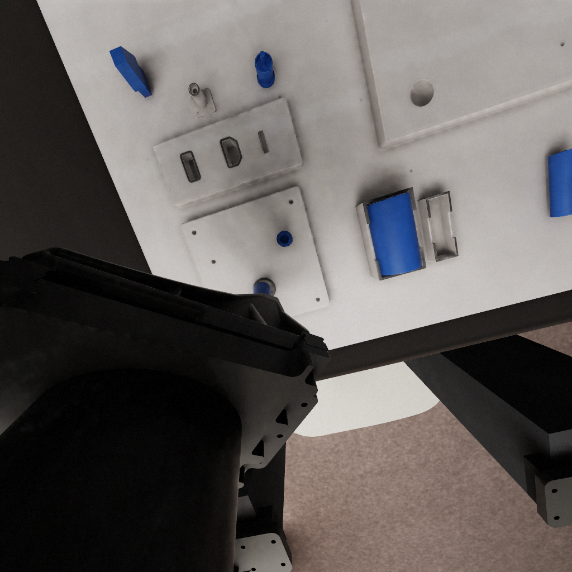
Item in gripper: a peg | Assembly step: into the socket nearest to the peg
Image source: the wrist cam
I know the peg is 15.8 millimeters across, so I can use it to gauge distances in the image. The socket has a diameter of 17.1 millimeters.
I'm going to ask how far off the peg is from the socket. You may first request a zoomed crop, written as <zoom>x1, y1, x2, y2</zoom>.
<zoom>220, 240, 320, 340</zoom>
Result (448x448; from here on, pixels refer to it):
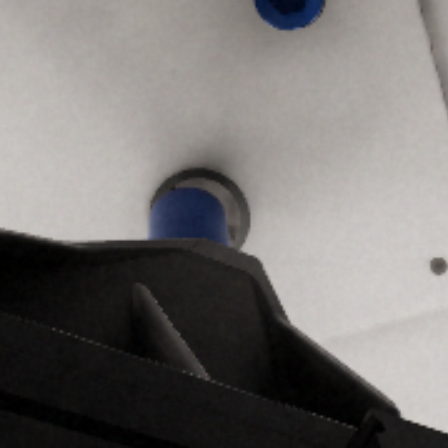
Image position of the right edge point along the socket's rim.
(240, 219)
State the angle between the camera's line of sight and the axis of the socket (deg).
15°
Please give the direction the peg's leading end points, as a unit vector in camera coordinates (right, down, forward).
[-0.12, -0.44, 0.89]
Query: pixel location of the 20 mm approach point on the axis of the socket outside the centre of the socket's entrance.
(184, 241)
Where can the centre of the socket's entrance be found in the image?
(199, 218)
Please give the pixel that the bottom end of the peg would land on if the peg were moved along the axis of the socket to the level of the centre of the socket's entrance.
(191, 216)
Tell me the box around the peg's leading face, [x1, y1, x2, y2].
[148, 185, 226, 255]
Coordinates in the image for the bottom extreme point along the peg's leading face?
(188, 255)
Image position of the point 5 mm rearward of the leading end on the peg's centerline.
(188, 232)
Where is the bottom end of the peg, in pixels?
(187, 221)
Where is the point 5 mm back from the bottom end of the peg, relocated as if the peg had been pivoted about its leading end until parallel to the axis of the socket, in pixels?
(184, 226)
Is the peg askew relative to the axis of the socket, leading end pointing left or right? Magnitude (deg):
left, 9°
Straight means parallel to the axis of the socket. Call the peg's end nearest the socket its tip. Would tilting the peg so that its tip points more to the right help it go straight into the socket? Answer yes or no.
yes
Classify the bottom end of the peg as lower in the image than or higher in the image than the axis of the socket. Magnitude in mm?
higher, 0.5 mm
